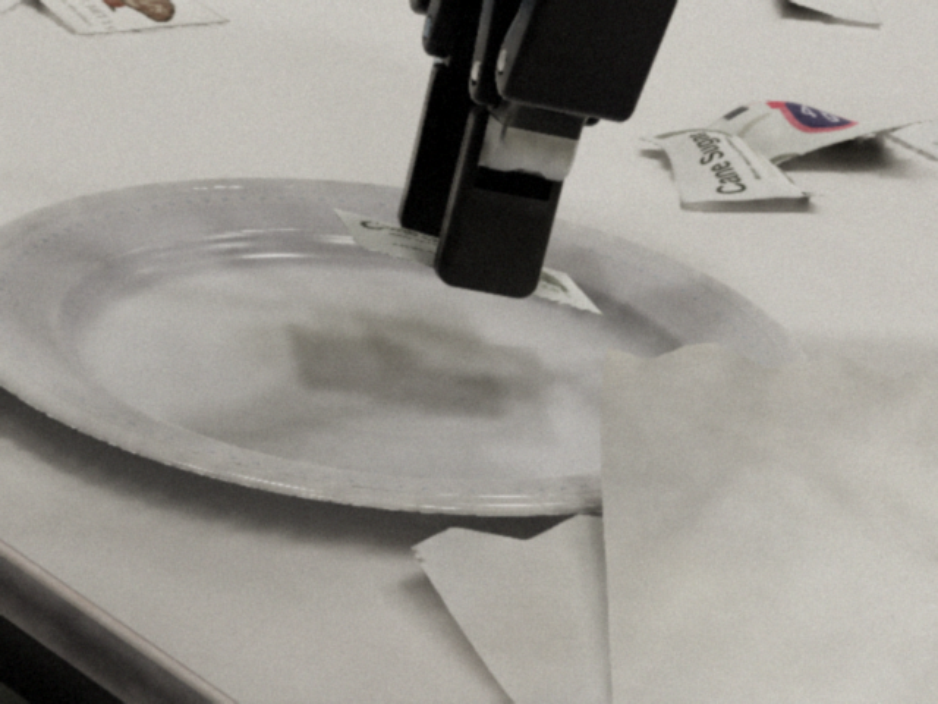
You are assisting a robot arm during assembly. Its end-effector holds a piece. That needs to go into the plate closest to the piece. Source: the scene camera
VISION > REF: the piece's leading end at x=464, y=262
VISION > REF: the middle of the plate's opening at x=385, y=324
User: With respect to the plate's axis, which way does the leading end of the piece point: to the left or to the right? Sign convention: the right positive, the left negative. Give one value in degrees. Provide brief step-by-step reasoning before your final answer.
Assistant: Leading end at x=464, y=262
10 mm back along its center line: x=479, y=218
If it were straight, that would be at x=470, y=218
The difference has a component of 8.7 px to the right
At about 4.69 px/mm, that's 8.7 / 4.69 = 1.9 mm
Its upper end leans asin(1.9 / 10) = 11° that way, so its leading end points to the left
Answer: -11

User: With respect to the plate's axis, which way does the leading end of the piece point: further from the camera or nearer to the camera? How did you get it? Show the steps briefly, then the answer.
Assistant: Leading end at x=464, y=262
10 mm back along its center line: x=479, y=218
If it were straight, that would be at x=470, y=218
The difference has a component of 2.6 px further from the camera
At about 1.54 px/mm, that's 2.6 / 1.54 = 1.7 mm
Its upper end leans asin(1.7 / 10) = 10° that way, so its leading end points nearer to the camera
Answer: Nearer

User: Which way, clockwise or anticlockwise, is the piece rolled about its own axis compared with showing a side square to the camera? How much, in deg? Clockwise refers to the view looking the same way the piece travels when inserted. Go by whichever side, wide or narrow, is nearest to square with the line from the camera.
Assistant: 16° anticlockwise

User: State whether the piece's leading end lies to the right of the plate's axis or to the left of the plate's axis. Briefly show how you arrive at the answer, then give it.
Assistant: Leading end at x=464, y=262, plate at x=385, y=324
Gap along the axis ≈ 18.7 mm
Pushed straight in, it lands at x=454, y=343
Its miss has a component of 70.6 px to the right
Scale that way ≈ 4.62 px/mm
Offset = 70.6 / 4.62 = 15.3 mm
Answer: Right

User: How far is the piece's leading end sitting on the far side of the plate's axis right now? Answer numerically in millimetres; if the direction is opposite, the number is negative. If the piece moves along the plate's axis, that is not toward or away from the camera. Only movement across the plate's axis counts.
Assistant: -6.1

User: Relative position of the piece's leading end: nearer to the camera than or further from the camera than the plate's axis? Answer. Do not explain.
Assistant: Nearer

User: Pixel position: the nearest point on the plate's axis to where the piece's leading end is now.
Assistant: x=395, y=243
